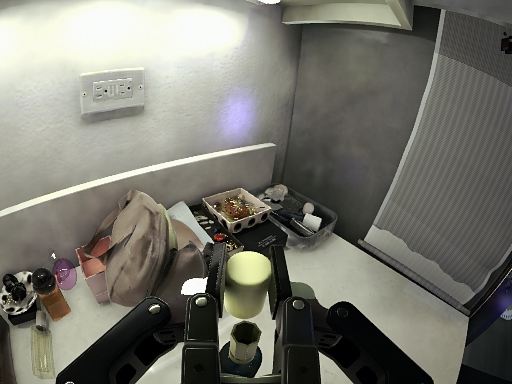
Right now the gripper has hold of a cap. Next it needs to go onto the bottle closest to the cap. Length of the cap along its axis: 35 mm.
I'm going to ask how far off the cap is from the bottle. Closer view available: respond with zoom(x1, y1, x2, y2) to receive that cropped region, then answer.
zoom(170, 250, 290, 370)
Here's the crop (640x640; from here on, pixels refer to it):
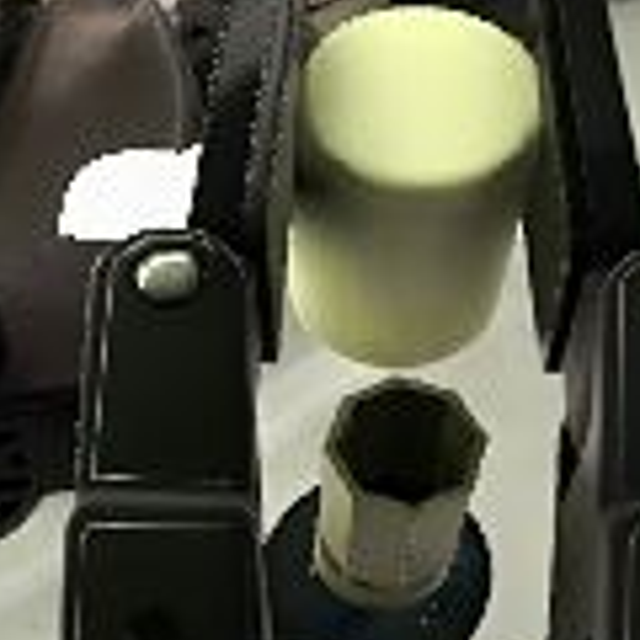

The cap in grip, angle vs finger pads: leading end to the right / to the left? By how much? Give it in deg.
1° left

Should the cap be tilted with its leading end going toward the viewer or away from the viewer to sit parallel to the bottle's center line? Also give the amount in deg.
1° away

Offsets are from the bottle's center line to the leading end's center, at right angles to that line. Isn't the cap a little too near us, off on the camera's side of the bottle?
No

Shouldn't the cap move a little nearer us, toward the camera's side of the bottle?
Yes

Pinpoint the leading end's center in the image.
(395, 284)

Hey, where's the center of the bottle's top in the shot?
(407, 444)

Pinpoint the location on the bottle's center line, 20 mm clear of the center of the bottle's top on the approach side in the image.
(419, 372)

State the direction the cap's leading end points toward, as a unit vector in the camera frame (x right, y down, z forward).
[-0.09, 0.88, 0.47]

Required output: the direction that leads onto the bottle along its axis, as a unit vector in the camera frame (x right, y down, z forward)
[-0.10, 0.87, 0.48]

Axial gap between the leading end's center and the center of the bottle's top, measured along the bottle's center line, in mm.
21.9 mm

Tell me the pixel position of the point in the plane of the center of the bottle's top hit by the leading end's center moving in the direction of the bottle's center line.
(384, 371)
